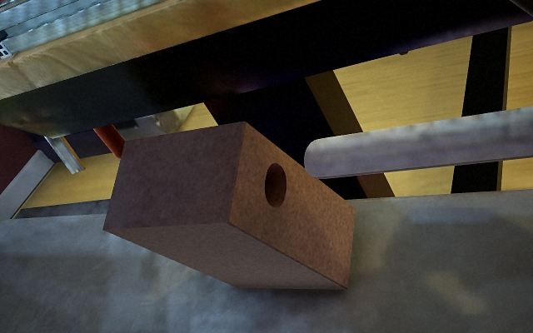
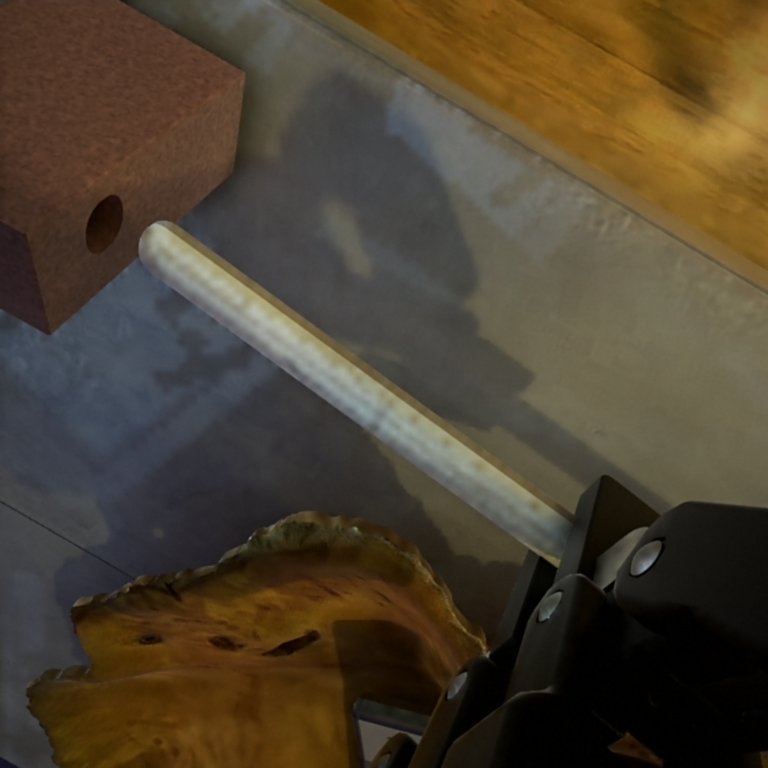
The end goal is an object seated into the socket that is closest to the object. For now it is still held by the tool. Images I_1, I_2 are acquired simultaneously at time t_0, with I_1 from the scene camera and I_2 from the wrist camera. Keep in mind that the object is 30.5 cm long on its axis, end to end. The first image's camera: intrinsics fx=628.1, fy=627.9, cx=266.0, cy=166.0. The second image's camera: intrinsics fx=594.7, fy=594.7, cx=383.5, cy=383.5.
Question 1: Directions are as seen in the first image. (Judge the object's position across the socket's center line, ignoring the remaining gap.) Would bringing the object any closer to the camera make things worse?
No
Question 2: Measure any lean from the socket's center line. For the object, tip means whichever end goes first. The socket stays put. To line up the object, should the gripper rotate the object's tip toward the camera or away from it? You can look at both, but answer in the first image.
Rotate the tip 5.8° toward the camera.
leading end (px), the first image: (308, 160)
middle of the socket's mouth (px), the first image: (275, 185)
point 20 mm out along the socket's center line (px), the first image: (338, 179)
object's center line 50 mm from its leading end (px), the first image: (487, 137)
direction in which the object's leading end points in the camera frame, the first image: [-0.77, 0.10, 0.63]
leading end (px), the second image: (146, 237)
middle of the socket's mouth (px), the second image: (104, 225)
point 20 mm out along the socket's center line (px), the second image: (192, 275)
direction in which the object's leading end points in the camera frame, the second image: [-0.82, -0.58, 0.02]
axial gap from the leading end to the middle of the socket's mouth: 11 mm
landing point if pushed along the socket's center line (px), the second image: (95, 208)
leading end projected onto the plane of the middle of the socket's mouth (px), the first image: (275, 164)
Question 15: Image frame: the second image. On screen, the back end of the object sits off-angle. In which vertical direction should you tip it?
Up
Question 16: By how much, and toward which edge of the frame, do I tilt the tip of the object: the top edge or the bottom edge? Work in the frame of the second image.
5.6° toward the bottom edge
